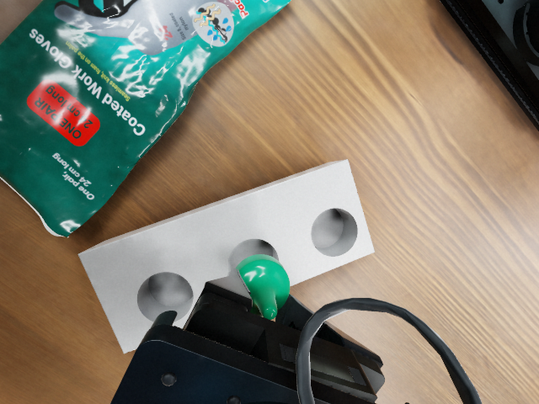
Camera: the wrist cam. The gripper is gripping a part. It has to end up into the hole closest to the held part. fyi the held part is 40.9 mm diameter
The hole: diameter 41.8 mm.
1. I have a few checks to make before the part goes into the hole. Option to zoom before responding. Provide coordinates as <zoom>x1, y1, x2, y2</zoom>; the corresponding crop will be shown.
<zoom>200, 180, 350, 330</zoom>
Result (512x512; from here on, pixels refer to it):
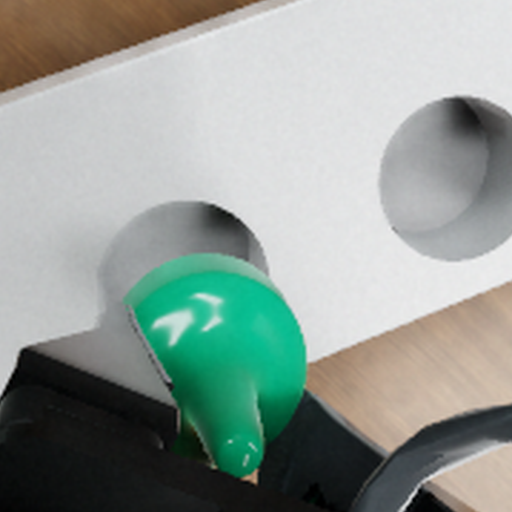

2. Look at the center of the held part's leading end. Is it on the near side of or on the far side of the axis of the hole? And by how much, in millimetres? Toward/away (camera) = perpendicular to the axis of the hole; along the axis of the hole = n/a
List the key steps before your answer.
Leading end at (202, 347), hole at (183, 286)
Gap along the axis ≈ 22.6 mm
Pushed straight in, it lands at (191, 310)
Its miss has a component of 24.7 px to the far side
Scale that way ≈ 4.03 px/mm
Offset = 24.7 / 4.03 = 6.1 mm
So: 6.1 mm to the far side

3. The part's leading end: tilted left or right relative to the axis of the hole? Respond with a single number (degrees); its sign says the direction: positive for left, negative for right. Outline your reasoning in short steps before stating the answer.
Leading end at (202, 347)
30 mm back along its center line: (223, 409)
If it were straight, that would be at (222, 413)
The difference has a component of 2.0 px right
At about 5.58 px/mm, that's 2.0 / 5.58 = 0.4 mm
Its back end leans asin(0.4 / 30) = 1° that way, so its leading end points left
So: 1
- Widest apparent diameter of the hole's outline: 177 px
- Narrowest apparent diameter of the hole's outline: 167 px
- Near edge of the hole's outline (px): (159, 204)
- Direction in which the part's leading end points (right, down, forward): [-0.16, -0.06, 0.98]
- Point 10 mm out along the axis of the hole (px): (188, 301)
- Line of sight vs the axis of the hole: 19°
